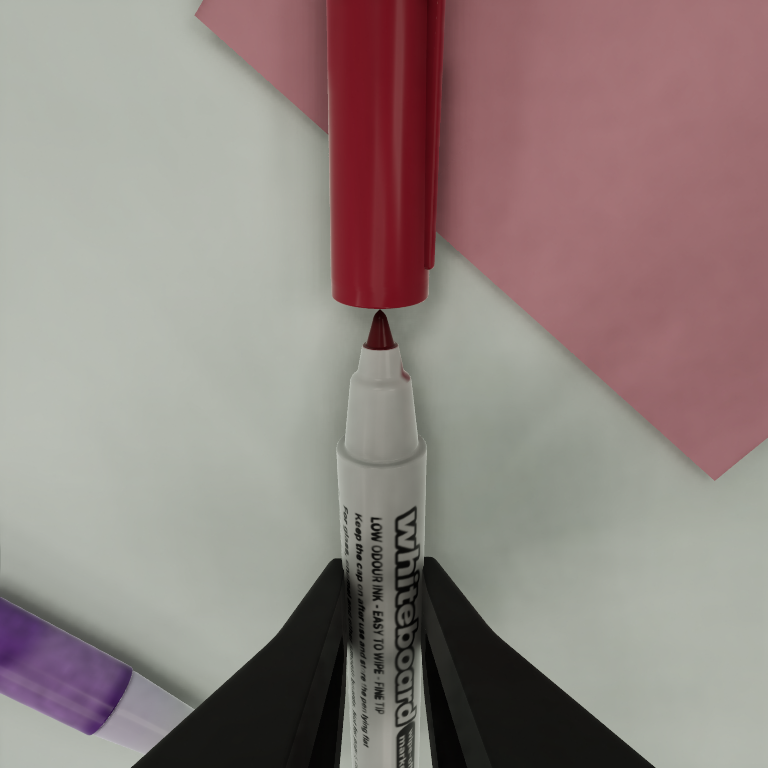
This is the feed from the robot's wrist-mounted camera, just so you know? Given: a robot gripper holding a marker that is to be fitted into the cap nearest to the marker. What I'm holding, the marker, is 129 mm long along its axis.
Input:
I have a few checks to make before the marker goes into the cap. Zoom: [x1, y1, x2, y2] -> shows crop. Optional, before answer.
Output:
[240, 250, 450, 460]
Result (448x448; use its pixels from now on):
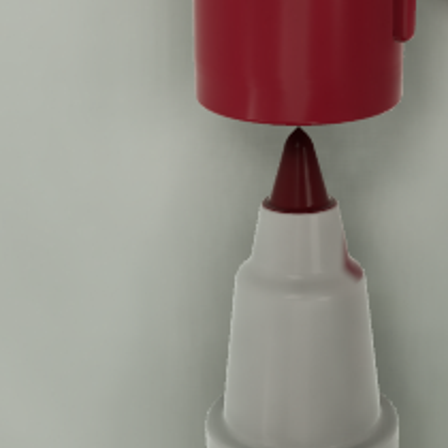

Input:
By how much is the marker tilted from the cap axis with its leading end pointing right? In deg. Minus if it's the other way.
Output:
-1

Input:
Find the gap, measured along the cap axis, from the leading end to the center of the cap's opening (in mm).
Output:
2.2

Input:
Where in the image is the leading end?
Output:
[298, 125]

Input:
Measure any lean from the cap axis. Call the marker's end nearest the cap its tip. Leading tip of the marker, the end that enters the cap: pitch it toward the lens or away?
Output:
Toward the lens

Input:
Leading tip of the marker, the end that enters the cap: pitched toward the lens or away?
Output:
Away

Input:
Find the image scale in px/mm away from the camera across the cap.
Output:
3.5

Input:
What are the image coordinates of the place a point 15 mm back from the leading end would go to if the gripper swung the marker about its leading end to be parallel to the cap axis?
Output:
[298, 302]

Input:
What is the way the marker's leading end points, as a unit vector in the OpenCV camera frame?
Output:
[-0.01, -0.93, -0.38]

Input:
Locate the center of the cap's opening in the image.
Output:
[298, 97]

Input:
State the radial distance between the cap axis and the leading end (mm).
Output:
0.0
